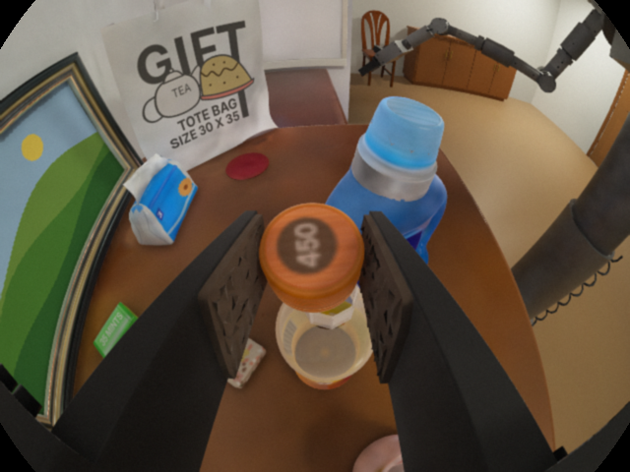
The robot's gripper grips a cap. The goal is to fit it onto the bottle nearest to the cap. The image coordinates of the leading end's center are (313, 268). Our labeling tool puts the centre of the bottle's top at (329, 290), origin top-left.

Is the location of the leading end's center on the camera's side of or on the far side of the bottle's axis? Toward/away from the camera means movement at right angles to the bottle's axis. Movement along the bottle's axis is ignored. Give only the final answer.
camera's side
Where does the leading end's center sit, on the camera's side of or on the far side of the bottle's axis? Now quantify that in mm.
camera's side, 2.2 mm
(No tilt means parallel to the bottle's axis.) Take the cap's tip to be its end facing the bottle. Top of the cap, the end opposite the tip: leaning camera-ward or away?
Camera-ward
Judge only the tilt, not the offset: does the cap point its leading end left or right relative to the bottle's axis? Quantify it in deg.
0°
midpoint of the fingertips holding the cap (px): (312, 248)
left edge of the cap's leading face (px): (268, 268)
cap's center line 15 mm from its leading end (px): (311, 250)
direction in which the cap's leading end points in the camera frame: [0.03, 0.48, 0.88]
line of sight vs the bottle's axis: 25°
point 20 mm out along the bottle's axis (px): (330, 268)
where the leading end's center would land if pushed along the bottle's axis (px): (315, 295)
